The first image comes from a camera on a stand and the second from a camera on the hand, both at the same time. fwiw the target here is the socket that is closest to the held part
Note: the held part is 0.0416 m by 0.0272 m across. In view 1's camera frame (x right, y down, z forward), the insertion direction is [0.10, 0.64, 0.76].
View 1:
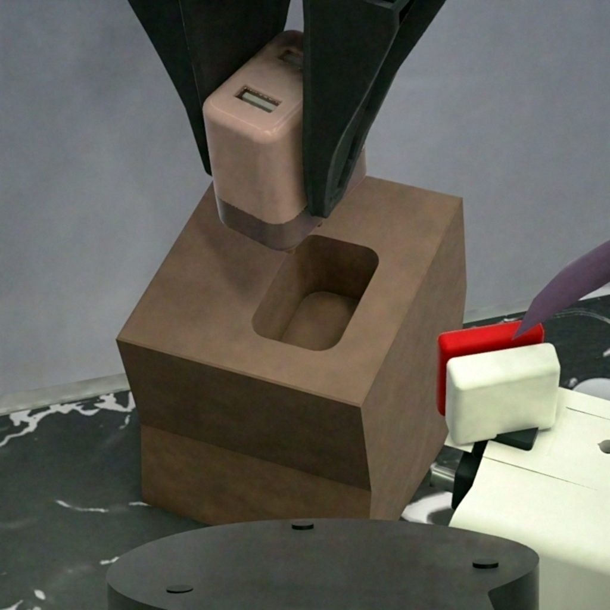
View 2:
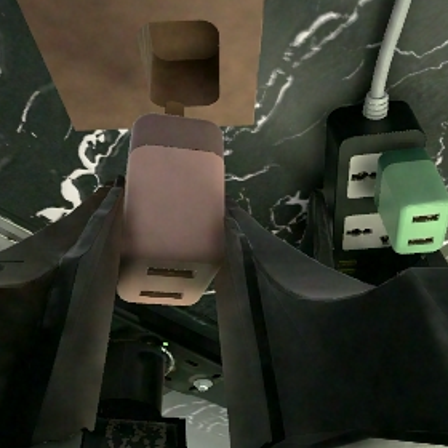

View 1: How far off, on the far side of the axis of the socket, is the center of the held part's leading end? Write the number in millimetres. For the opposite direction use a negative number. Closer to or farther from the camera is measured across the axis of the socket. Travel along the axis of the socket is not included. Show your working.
View 1: leading end at (300,237), socket at (315,291)
View 2: leading end at (171,115), socket at (181,68)
Let g be the gap along the axis, d the offset away from view 1's camera, and s the offset to the right in view 1
s ≈ -2.2 mm
In view 1 it looks 16.1 mm out along the axis: 0.66 g + 0.75 d = 16.1
In view 2 it looks 15.7 mm out along the axis: 0.7 g - 0.58 d - 0.41 s = 15.7
Solving: g = 22.5 mm, d = 1.7 mm
Answer: 1.7
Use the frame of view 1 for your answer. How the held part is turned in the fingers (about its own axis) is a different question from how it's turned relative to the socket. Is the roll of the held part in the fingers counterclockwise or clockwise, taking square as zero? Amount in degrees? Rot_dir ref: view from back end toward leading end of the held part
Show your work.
Across its leading end, its midline runs from (291,232) to (308,241)
Square in the fingers, that would run from (290,234) to (309,240)
So it's rolled about 9° clockwise
Answer: 9 deg clockwise
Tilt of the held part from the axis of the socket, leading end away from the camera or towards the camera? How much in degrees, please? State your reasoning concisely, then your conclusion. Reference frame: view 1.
If it were straight, the held part would be seen about 43° from end-on
It's seen about 43° from end-on
Its back end leans 43 - 43 = 0°
Answer: 0 deg
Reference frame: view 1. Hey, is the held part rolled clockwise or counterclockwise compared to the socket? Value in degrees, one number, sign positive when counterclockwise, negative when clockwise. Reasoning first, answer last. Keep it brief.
Across its leading end, its midline runs from (291,232) to (308,241)
Matched to the socket, that would run from (290,234) to (309,239)
So it's rolled about 15° clockwise
Answer: -15
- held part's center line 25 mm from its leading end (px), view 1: (291,176)
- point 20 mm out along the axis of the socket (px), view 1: (309,246)
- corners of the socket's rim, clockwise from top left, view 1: (300,230), (385,251), (332,355), (244,332)
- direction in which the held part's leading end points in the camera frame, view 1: [0.09, 0.65, 0.75]
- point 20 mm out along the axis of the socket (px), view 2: (180,110)
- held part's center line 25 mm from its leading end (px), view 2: (169,175)
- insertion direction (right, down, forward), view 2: [0.01, -0.86, 0.50]
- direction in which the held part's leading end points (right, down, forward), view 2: [0.00, -0.86, 0.52]
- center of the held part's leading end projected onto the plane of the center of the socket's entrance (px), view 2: (173,67)
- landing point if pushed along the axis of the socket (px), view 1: (307,287)
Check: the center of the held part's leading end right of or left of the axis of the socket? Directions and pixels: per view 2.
left
